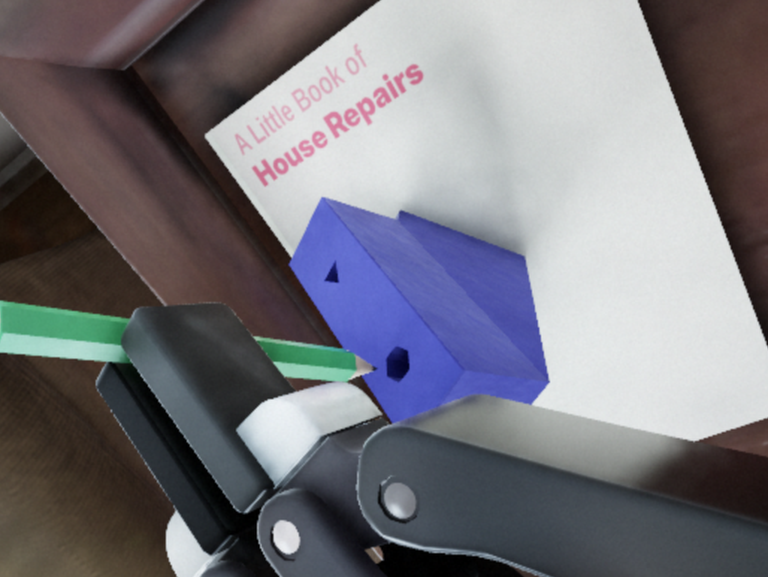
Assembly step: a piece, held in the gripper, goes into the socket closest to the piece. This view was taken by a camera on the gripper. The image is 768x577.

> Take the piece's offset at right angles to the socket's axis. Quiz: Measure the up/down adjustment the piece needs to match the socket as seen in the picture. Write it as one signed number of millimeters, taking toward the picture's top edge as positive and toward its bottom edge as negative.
+1.8 mm
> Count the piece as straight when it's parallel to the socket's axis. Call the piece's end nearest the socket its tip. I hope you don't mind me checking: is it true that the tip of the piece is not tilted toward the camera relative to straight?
Yes
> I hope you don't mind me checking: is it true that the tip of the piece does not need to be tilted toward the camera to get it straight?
No
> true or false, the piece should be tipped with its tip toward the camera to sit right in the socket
true
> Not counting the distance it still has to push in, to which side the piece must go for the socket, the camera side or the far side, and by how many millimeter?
To the camera side, 5.7 mm.
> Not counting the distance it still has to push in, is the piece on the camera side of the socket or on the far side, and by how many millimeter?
On the far side, 5.7 mm.
